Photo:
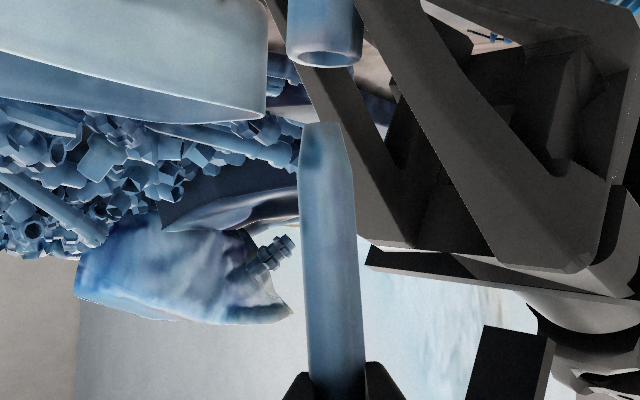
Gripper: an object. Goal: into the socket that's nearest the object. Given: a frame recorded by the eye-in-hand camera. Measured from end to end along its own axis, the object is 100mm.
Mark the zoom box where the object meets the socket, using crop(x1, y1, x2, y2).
crop(100, 0, 490, 390)
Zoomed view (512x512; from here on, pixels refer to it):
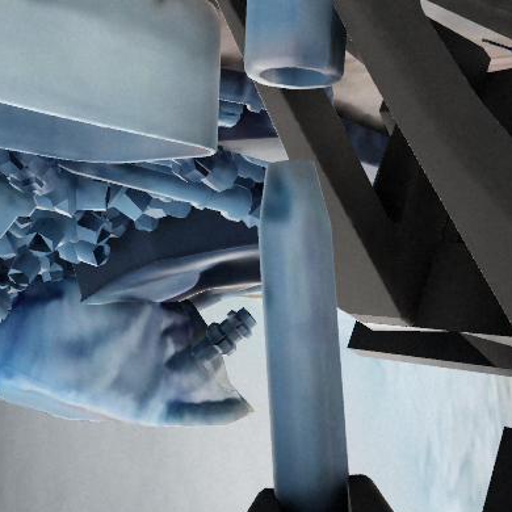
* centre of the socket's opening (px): [293, 76]
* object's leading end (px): [290, 163]
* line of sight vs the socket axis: 75 degrees
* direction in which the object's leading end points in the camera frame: [-0.07, -1.00, 0.02]
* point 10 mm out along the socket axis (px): [290, 142]
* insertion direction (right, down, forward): [0.05, -1.00, 0.03]
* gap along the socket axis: 14.5 mm
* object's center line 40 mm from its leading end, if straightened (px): [276, 447]
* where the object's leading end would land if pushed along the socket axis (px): [294, 62]
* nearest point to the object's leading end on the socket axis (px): [289, 171]

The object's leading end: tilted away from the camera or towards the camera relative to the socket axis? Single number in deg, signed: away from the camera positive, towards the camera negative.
0

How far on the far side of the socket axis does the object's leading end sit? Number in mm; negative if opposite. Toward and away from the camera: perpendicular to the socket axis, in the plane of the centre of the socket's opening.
-7.8

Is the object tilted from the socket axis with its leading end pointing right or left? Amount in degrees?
left, 7 degrees

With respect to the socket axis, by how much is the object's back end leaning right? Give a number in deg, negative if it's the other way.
7
